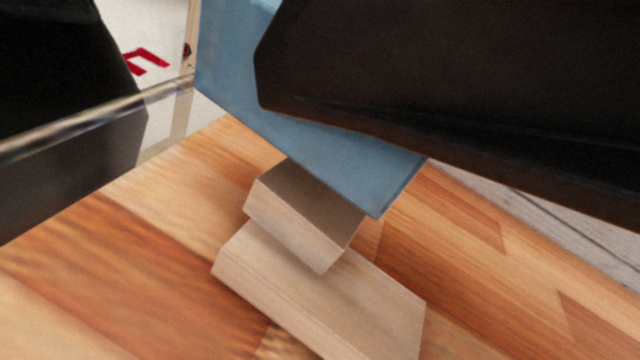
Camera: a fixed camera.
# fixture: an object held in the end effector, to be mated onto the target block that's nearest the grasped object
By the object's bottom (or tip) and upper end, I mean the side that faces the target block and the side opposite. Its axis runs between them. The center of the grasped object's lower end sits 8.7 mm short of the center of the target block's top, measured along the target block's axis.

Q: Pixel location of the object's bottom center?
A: (306, 133)

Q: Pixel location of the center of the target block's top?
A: (324, 187)

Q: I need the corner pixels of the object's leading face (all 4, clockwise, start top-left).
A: (191, 88), (259, 72), (409, 174), (376, 224)

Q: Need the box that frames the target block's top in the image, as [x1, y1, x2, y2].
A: [253, 139, 381, 252]

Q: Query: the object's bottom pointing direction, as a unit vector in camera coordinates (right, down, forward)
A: [-0.35, 0.69, 0.63]

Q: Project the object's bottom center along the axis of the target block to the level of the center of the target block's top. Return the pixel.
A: (295, 155)

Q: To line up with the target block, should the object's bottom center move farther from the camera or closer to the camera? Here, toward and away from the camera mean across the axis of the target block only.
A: Closer

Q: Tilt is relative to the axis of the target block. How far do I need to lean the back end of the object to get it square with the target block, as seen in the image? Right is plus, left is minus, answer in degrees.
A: 4°

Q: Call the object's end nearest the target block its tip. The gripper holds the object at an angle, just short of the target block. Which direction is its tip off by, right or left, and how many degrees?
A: Right, 4 degrees

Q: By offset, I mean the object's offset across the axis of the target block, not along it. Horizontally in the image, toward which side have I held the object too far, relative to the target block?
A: The left.

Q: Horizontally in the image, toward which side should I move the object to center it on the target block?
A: The right.

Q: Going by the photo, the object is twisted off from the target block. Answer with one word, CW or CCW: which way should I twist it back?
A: CCW

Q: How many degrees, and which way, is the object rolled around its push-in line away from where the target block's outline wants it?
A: 2° clockwise.

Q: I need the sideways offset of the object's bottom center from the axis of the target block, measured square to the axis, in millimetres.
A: 14.0 mm
